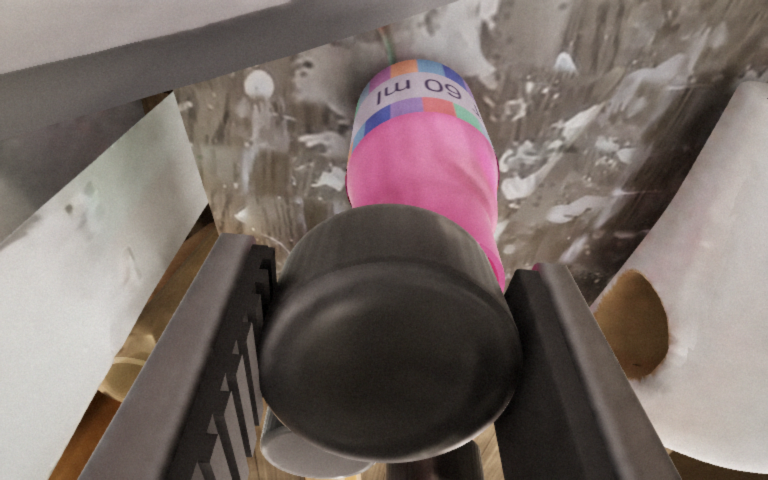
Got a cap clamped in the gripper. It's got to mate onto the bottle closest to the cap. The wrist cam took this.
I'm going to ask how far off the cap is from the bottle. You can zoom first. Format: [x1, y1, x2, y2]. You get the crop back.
[130, 10, 590, 470]
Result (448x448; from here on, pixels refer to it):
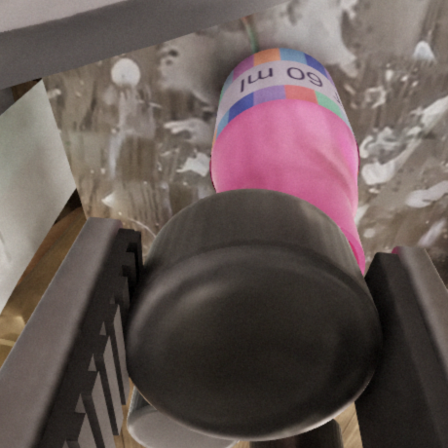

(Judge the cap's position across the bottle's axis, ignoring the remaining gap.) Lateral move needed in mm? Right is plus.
8.2 mm

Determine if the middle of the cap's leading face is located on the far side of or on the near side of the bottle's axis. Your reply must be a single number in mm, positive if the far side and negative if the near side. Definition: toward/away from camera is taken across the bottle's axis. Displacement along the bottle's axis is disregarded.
-8.3

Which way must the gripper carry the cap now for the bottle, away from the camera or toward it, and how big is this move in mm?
Away from the camera, 8.3 mm.

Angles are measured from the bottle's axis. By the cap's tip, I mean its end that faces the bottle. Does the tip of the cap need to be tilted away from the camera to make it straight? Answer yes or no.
no

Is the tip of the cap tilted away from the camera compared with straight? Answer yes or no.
yes

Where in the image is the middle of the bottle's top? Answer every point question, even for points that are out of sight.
(294, 271)

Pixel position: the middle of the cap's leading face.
(250, 284)

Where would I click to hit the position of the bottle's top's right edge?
(365, 268)

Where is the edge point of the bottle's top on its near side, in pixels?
(294, 216)

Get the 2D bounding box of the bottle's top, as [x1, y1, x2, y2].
[223, 215, 365, 315]

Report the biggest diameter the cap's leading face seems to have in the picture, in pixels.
211 px

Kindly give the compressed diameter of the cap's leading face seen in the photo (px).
173 px

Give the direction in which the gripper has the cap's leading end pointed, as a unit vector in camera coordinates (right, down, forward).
[-0.01, -0.46, 0.89]

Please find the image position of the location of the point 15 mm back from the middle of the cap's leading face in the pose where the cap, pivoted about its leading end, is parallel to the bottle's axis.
(249, 363)

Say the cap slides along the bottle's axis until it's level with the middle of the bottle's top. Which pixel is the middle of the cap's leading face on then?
(250, 242)

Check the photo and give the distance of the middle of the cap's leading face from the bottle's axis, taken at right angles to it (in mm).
11.7 mm
